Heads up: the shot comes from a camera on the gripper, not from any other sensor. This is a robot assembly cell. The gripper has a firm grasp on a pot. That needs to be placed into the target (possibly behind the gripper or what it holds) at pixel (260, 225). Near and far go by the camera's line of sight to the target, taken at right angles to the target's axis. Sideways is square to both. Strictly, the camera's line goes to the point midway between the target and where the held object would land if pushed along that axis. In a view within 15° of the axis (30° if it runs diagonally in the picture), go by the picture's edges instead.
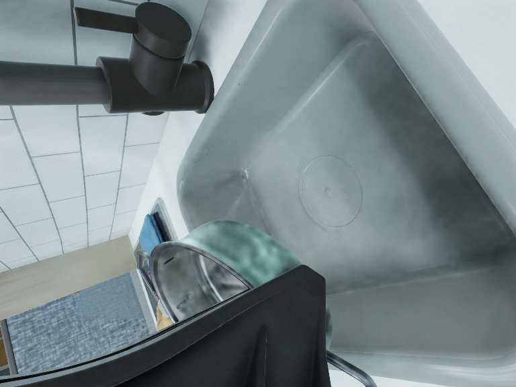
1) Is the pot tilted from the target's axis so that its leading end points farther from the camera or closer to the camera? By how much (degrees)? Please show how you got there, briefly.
Leading end at (255, 287)
10 mm back along its center line: (244, 300)
If it were straight, that would be at (241, 295)
The difference has a component of 0.8 px closer to the camera
At about 0.87 px/mm, that's 0.8 / 0.87 = 0.9 mm
Its tail end leans asin(0.9 / 10) = 5° that way, so its leading end points farther from the camera
Answer: 5° farther

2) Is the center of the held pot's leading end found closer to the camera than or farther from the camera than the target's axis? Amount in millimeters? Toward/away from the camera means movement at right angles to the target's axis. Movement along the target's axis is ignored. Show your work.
Leading end at (255, 287), target at (260, 225)
Gap along the axis ≈ 23.5 mm
Pushed straight in, it lands at (286, 270)
Its miss has a component of 4.8 px closer to the camera
Scale that way ≈ 0.94 px/mm
Offset = 4.8 / 0.94 = 5.1 mm
Answer: 5.1 mm closer

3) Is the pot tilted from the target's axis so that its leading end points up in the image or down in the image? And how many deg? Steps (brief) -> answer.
Leading end at (255, 287)
10 mm back along its center line: (244, 300)
If it were straight, that would be at (241, 295)
The difference has a component of 5.7 px down in the image
At about 2.0 px/mm, that's 5.7 / 2.0 = 2.8 mm
Its tail end leans asin(2.8 / 10) = 16° that way, so its leading end points up in the image
Answer: 16° up
